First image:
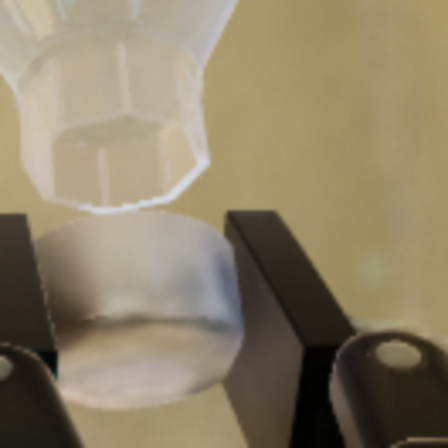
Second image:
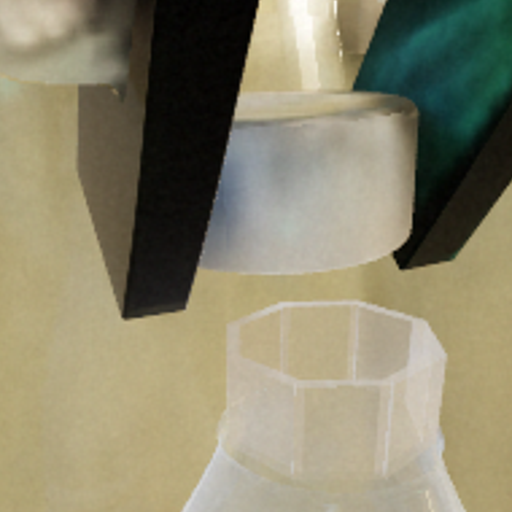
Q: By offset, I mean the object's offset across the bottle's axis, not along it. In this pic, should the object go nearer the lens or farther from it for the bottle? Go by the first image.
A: Nearer
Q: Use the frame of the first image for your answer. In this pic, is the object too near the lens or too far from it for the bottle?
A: Too far
